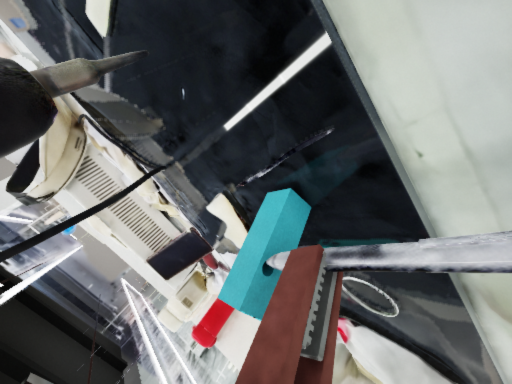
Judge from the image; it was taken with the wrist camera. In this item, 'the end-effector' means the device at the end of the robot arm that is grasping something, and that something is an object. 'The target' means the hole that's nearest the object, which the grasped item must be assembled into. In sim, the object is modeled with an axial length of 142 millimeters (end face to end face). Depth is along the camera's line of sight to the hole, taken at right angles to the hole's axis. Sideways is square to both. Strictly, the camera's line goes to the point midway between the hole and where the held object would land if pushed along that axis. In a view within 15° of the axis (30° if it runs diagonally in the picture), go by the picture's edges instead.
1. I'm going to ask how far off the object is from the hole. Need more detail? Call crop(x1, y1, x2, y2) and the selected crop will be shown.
crop(210, 230, 310, 330)
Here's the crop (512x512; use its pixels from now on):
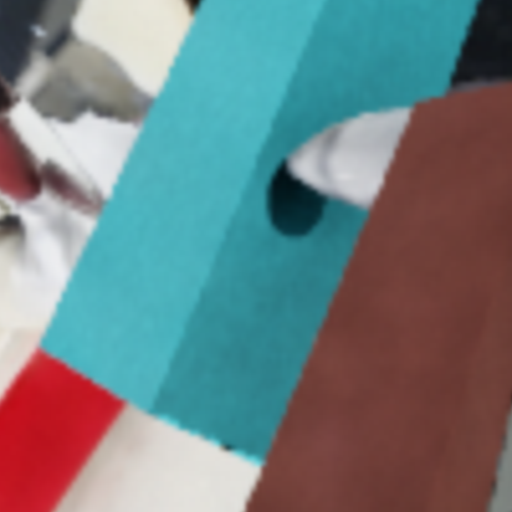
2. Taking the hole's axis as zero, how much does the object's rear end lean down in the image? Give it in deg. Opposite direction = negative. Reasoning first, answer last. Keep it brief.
Leading end at (291, 163)
10 mm back along its center line: (341, 161)
If it were straight, that would be at (342, 174)
The difference has a component of 12.8 px up in the image
At about 8.43 px/mm, that's 12.8 / 8.43 = 1.5 mm
Its rear end leans asin(1.5 / 10) = 9° that way, so its leading end points down in the image
Answer: -9
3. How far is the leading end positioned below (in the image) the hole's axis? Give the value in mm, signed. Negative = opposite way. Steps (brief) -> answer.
Leading end at (291, 163), hole at (298, 193)
Gap along the axis ≈ 2.7 mm
Pushed straight in, it lands at (279, 161)
Its miss has a component of 27.1 px up in the image
Scale that way ≈ 7.86 px/mm
Offset = 27.1 / 7.86 = 3.4 mm
Answer: -3.4
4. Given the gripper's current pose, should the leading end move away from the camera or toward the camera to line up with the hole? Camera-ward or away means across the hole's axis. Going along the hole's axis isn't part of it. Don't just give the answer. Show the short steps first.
Leading end at (291, 163), hole at (298, 193)
Gap along the axis ≈ 2.7 mm
Pushed straight in, it lands at (279, 161)
Its miss has a component of 25.4 px toward the camera
Scale that way ≈ 5.82 px/mm
Offset = 25.4 / 5.82 = 4.4 mm
Answer: away
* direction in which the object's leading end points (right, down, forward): [-0.58, 0.28, 0.77]
